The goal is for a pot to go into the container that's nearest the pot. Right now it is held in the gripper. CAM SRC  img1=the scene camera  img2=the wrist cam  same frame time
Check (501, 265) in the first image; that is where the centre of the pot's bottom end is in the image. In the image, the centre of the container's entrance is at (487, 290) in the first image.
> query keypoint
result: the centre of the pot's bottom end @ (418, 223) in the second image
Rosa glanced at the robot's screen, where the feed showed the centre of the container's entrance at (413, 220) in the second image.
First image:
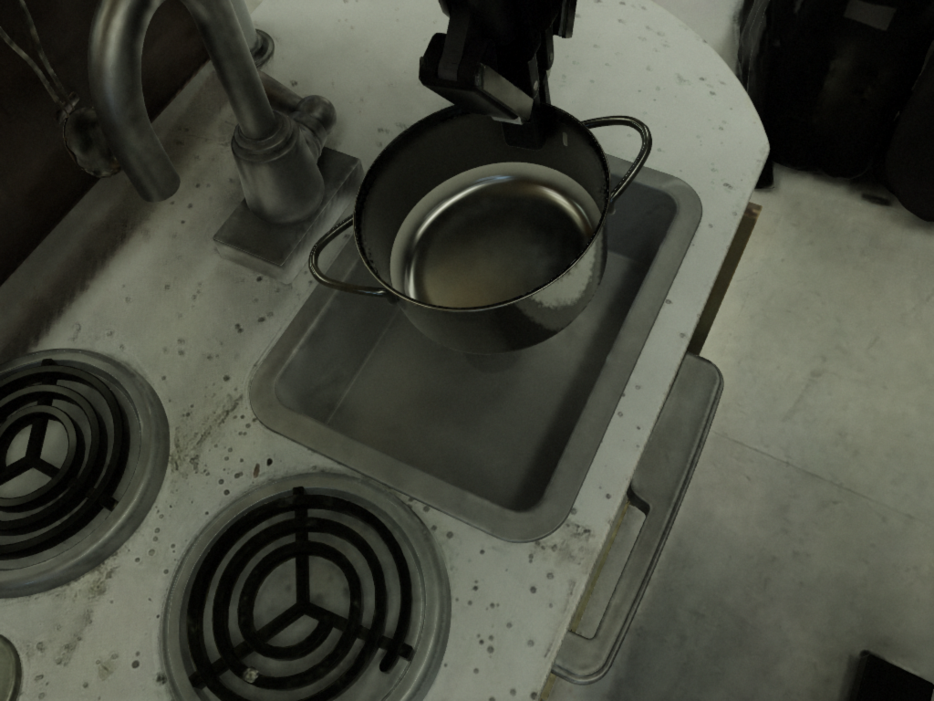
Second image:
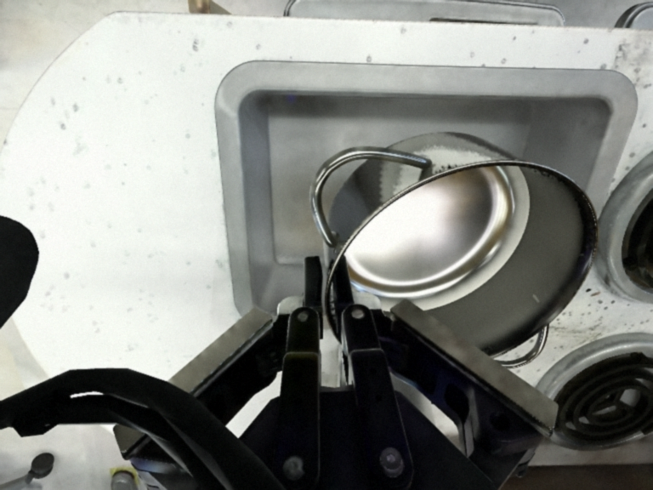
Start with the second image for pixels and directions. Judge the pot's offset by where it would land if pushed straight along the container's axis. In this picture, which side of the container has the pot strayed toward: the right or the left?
It has strayed toward the left.
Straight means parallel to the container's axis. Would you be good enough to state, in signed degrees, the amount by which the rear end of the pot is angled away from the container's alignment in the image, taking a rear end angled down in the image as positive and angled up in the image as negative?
+9°
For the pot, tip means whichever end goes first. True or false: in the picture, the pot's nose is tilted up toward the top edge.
True
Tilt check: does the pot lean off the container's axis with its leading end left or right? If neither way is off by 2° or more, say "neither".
left
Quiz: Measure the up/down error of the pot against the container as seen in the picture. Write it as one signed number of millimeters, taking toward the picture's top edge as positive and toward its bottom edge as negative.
+7.4 mm
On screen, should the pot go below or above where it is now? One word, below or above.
below
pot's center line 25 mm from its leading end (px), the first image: (492, 239)
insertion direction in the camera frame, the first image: [0.05, 0.49, 0.87]
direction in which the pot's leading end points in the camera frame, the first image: [0.22, 0.46, 0.86]
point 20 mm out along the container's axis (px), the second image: (421, 232)
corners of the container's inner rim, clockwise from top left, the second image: (234, 88), (618, 97), (543, 315), (253, 316)
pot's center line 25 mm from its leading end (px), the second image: (433, 246)
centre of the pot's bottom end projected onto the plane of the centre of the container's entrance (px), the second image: (409, 209)
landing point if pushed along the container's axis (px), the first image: (501, 289)
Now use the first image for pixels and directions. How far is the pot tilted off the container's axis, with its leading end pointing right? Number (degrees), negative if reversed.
10
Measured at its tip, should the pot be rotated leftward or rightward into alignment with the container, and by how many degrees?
Leftward, 10°
